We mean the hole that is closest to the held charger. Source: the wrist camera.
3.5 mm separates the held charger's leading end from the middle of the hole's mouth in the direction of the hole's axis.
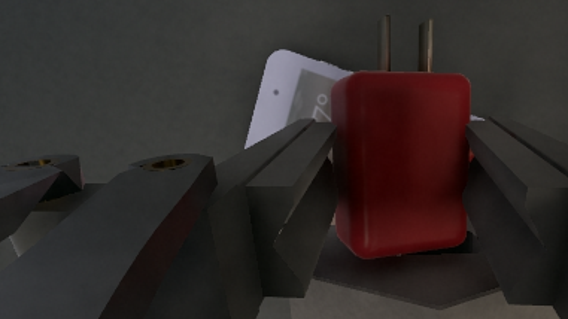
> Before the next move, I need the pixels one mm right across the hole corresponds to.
3.0
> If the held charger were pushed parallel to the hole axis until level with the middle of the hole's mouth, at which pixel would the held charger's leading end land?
[399, 255]
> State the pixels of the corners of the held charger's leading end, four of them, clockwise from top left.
[338, 241], [431, 230], [466, 248], [357, 264]
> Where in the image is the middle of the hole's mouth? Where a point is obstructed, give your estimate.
[420, 241]
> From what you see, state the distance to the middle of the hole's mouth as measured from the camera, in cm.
12.6 cm
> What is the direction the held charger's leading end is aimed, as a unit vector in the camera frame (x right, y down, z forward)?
[0.03, 0.98, 0.22]
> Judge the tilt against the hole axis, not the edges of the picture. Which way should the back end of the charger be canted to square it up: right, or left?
It should be canted left.
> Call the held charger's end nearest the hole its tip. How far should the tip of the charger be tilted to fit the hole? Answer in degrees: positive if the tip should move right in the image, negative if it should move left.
+2°
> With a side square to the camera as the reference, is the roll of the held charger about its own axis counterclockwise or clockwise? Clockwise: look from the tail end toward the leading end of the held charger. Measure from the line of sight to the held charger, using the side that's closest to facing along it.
counterclockwise
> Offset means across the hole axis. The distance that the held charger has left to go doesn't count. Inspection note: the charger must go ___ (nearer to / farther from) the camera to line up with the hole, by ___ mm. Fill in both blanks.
Farther from, 14 mm
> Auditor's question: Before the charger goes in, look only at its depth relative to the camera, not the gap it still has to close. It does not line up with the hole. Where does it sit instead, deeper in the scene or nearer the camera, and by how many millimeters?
Nearer the camera, 14 mm
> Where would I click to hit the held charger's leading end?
[399, 244]
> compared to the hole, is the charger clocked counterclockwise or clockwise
counterclockwise
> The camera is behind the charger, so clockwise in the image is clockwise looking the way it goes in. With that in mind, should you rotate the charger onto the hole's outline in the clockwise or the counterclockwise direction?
Rotate it in the clockwise direction.
